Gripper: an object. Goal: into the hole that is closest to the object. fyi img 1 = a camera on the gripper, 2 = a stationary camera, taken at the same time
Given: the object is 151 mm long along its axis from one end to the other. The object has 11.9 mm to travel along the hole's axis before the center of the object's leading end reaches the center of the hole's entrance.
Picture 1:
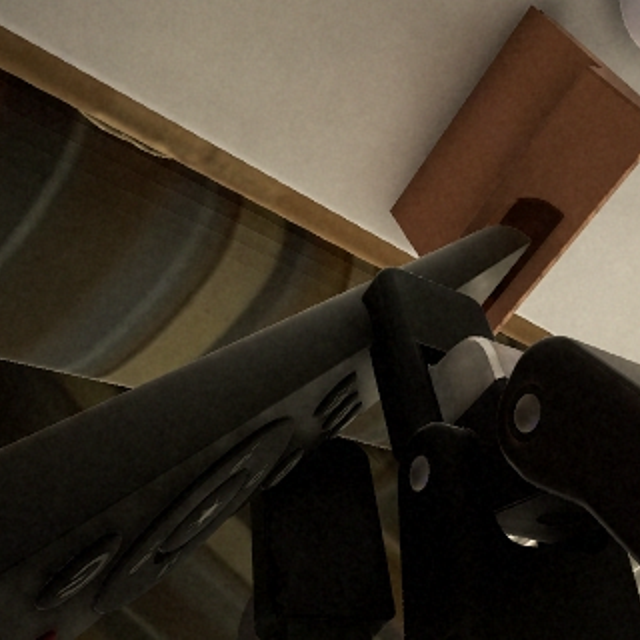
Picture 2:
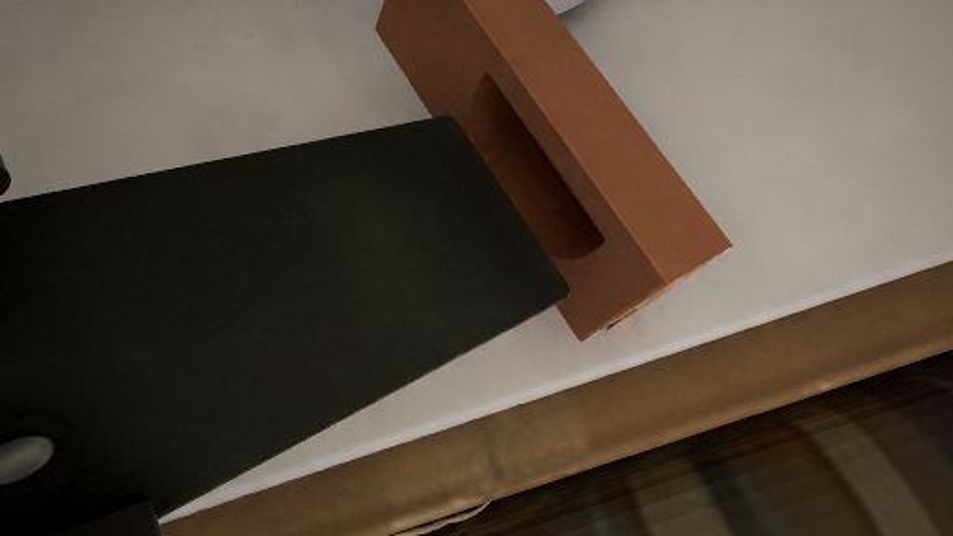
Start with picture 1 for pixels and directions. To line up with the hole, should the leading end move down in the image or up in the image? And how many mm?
Up, 4.7 mm
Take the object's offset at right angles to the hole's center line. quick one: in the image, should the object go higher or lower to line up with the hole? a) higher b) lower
a
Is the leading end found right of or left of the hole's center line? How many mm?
Left, 4.0 mm
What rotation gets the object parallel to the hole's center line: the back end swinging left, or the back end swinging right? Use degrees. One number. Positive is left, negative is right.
-1
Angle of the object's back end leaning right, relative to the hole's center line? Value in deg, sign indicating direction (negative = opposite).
-1
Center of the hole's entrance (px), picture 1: [500, 251]
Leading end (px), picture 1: [473, 275]
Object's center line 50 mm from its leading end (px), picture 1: [386, 328]
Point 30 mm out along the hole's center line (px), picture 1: [463, 275]
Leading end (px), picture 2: [493, 219]
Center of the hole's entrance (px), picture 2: [522, 177]
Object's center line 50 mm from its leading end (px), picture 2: [200, 327]
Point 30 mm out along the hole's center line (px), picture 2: [392, 215]
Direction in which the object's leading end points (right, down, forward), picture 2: [0.75, -0.32, 0.59]
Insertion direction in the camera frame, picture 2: [0.74, -0.30, 0.60]
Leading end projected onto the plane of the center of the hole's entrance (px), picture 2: [539, 204]
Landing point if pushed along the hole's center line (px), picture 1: [487, 266]
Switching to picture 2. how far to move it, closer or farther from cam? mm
farther, 2.2 mm
